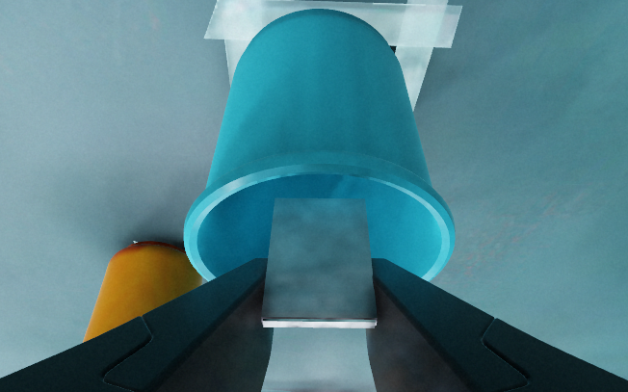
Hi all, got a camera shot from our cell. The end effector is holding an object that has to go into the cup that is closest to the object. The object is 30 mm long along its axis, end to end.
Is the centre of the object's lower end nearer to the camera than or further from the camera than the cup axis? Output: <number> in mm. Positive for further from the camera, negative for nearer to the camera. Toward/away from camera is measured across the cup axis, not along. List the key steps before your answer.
Leading end at (319, 243), cup at (319, 259)
Gap along the axis ≈ 3.9 mm
Pushed straight in, it lands at (319, 229)
Its miss has a component of 29.6 px nearer to the camera
Scale that way ≈ 2.26 px/mm
Offset = 29.6 / 2.26 = 13.1 mm
=> -13.1
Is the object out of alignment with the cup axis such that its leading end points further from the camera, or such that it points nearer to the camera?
Further
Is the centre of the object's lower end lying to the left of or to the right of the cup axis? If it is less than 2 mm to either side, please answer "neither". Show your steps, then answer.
Leading end at (319, 243), cup at (319, 259)
Gap along the axis ≈ 3.9 mm
Pushed straight in, it lands at (319, 229)
Its miss has a component of 0.4 px to the right
Scale that way ≈ 4.07 px/mm
Offset = 0.4 / 4.07 = 0.1 mm
=> neither
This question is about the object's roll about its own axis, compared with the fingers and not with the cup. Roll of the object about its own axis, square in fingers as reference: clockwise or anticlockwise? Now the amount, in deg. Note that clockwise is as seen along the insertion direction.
Clockwise, 1 deg
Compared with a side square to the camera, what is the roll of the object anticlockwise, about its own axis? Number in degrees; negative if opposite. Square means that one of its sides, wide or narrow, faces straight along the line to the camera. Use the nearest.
0
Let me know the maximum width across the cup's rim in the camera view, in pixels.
249 px
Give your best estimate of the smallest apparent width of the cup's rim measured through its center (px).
134 px
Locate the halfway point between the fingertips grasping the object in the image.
(327, 273)
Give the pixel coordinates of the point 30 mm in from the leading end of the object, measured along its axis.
(318, 361)
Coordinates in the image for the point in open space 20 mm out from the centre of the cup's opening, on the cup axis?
(319, 331)
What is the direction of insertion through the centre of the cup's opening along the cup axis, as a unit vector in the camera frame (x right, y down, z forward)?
[0.00, -0.84, 0.54]
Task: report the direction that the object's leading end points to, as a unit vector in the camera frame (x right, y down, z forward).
[0.01, -0.73, 0.68]
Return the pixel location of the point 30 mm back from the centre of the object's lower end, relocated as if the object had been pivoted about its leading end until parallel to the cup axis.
(320, 373)
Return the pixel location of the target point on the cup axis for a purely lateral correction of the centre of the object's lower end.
(319, 272)
